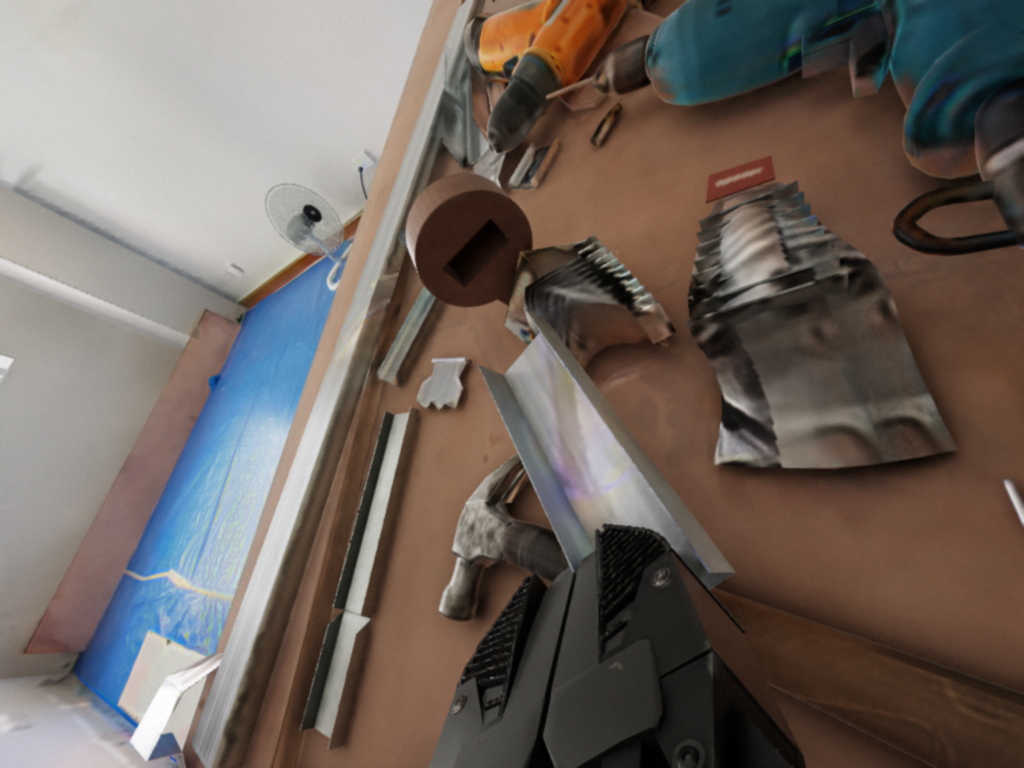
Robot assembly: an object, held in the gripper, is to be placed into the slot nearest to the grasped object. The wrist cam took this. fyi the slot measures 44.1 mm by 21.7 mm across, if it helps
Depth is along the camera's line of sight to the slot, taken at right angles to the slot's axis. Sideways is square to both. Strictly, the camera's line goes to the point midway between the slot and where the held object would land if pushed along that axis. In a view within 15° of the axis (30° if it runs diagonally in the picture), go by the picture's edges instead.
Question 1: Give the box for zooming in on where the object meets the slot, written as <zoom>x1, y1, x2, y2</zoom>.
<zoom>260, 90, 820, 650</zoom>
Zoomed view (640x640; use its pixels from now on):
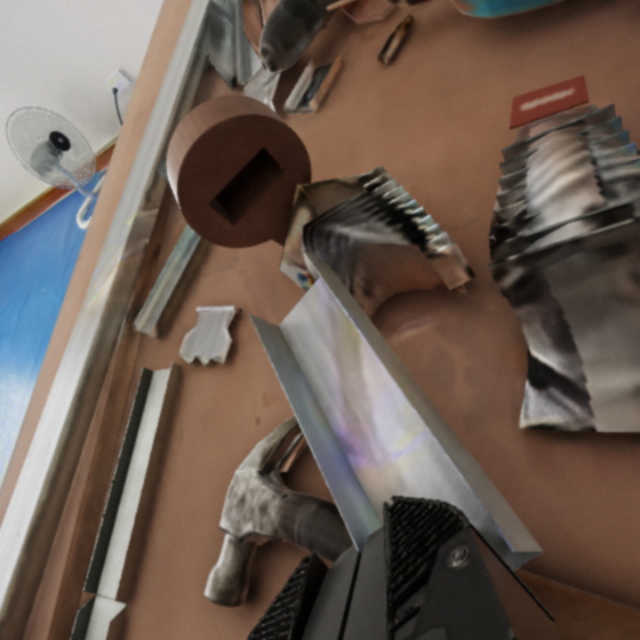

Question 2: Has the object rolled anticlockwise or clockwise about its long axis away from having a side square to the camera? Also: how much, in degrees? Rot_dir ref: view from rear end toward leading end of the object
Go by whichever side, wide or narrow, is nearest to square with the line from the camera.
anticlockwise, 25°

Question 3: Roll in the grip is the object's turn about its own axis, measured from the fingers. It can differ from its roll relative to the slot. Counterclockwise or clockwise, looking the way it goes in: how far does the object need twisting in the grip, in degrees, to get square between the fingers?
clockwise, 12 degrees

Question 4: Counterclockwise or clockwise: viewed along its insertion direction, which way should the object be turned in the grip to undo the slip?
It should be turned clockwise in the grip.

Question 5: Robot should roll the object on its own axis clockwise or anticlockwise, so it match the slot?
clockwise

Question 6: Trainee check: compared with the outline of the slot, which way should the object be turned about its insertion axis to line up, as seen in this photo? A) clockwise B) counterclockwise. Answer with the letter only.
A

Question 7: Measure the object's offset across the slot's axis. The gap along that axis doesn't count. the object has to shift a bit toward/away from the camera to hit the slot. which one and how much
toward, 19.8 mm

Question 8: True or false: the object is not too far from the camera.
False

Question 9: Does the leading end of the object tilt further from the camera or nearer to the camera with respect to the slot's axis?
further
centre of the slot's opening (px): x=247, y=188
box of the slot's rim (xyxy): [207, 146, 286, 226]
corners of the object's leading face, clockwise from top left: x=301, y=248, x=330, y=265, x=278, y=327, x=248, y=314
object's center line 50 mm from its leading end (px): x=329, y=356
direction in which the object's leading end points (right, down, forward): [-0.34, -0.64, 0.69]
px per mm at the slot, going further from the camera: 1.6
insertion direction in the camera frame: [-0.35, -0.66, 0.66]
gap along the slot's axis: 68.5 mm
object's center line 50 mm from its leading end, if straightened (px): x=330, y=359
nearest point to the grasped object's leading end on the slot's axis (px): x=290, y=253
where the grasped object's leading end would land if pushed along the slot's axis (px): x=249, y=222
